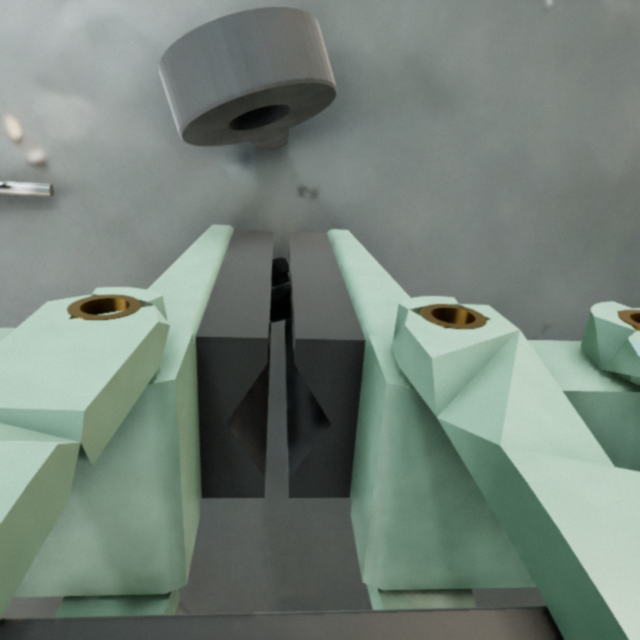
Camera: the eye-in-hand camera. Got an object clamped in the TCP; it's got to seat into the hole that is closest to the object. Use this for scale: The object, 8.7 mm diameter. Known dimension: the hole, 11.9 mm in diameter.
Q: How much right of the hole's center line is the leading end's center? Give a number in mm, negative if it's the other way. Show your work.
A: Leading end at (272, 259), hole at (259, 118)
Gap along the axis ≈ 25.2 mm
Pushed straight in, it lands at (232, 128)
Its miss has a component of 29.5 px left
Scale that way ≈ 5.43 px/mm
Offset = 29.5 / 5.43 = 5.4 mm
Answer: -5.4

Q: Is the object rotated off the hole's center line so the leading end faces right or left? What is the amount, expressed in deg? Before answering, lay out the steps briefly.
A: Leading end at (272, 259)
10 mm back along its center line: (288, 309)
If it were straight, that would be at (287, 309)
The difference has a component of 0.5 px right
At about 5.17 px/mm, that's 0.5 / 5.17 = 0.1 mm
Its rear end leans asin(0.1 / 10) = 1° that way, so its leading end points left
Answer: left, 1°

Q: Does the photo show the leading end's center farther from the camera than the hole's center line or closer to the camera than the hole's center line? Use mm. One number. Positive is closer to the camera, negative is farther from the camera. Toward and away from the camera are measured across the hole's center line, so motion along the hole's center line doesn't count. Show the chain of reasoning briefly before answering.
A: Leading end at (272, 259), hole at (259, 118)
Gap along the axis ≈ 25.2 mm
Pushed straight in, it lands at (232, 128)
Its miss has a component of 2.6 px farther from the camera
Scale that way ≈ 1.51 px/mm
Offset = 2.6 / 1.51 = 1.7 mm
Answer: -1.7
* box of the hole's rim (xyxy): [228, 104, 291, 130]
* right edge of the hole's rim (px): (291, 108)
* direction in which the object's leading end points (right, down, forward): [-0.30, -0.95, -0.09]
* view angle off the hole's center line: 75°
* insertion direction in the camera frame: [-0.28, -0.95, -0.12]
